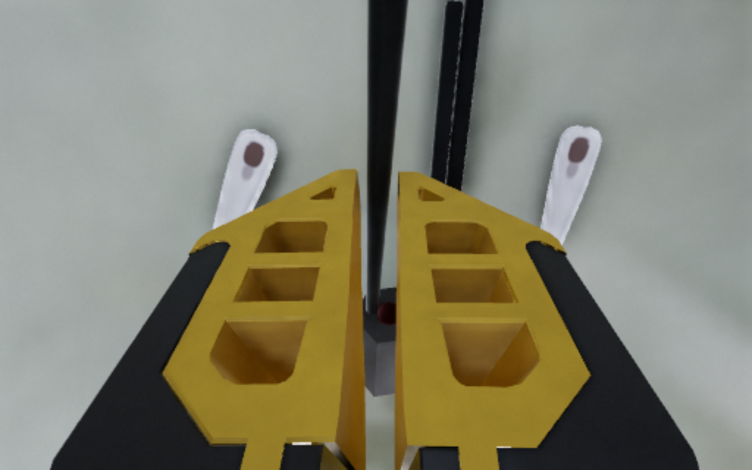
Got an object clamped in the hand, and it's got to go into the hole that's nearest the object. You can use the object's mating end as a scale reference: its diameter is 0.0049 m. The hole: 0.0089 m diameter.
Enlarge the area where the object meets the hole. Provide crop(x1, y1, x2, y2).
crop(290, 220, 440, 370)
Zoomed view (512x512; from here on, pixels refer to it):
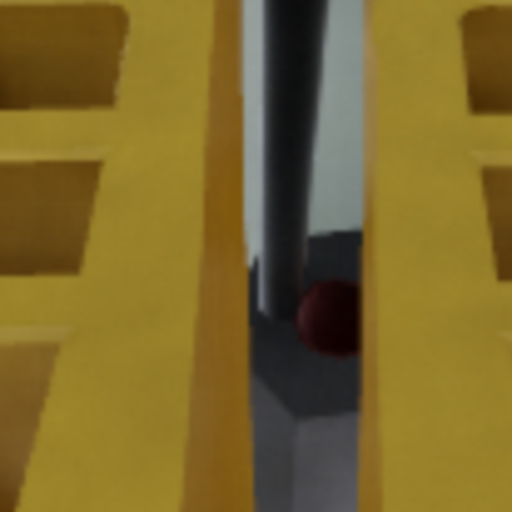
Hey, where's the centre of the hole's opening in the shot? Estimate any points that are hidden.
[339, 317]
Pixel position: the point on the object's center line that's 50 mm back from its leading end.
[295, 6]
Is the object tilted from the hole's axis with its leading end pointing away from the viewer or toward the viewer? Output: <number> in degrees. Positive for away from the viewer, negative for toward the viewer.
+7
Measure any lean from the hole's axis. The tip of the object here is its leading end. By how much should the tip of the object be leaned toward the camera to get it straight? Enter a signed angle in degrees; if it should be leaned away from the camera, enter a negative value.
7°
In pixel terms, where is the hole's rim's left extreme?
[297, 314]
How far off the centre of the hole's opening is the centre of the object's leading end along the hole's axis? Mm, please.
1 mm
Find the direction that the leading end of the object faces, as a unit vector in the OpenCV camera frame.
[-0.03, 0.60, 0.80]
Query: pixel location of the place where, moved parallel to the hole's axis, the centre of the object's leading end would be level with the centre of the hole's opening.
[280, 315]
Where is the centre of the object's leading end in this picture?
[280, 307]
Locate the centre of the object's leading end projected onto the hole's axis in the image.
[340, 309]
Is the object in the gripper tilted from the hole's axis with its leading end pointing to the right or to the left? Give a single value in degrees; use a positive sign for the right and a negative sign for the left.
-1
